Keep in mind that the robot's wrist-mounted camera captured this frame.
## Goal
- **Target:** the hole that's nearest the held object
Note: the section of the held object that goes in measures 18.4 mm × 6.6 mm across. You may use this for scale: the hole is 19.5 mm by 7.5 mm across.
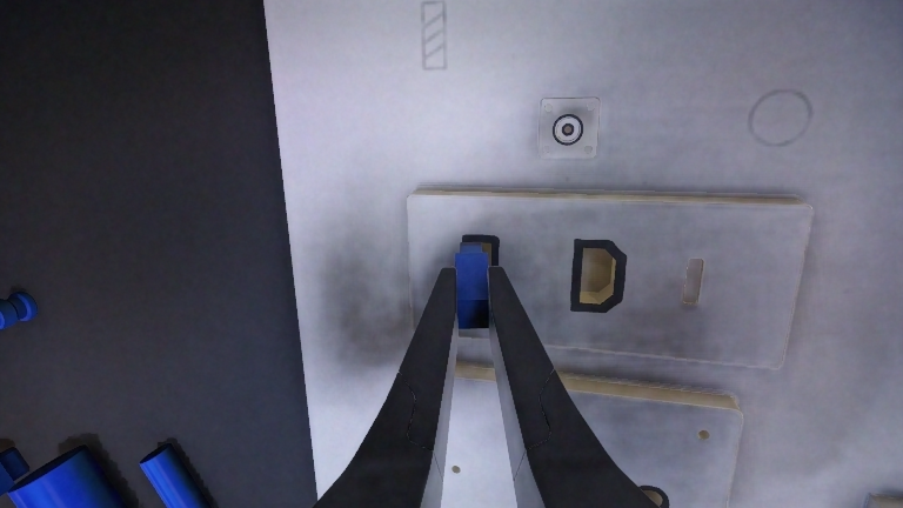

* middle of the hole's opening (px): (480, 271)
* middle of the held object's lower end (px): (471, 267)
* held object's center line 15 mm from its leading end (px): (472, 293)
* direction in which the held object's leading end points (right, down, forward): [0.01, -0.48, 0.88]
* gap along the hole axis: 3.3 mm
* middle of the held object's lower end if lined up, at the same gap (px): (478, 274)
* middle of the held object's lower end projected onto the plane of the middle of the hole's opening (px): (473, 264)

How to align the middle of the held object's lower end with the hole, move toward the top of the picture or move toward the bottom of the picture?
down

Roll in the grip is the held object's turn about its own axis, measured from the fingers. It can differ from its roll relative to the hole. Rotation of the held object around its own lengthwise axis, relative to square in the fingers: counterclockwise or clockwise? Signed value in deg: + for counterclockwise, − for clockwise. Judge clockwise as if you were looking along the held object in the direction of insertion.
0

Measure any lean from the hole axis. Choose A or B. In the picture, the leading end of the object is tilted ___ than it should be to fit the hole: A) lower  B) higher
B

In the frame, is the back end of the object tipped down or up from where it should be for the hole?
down
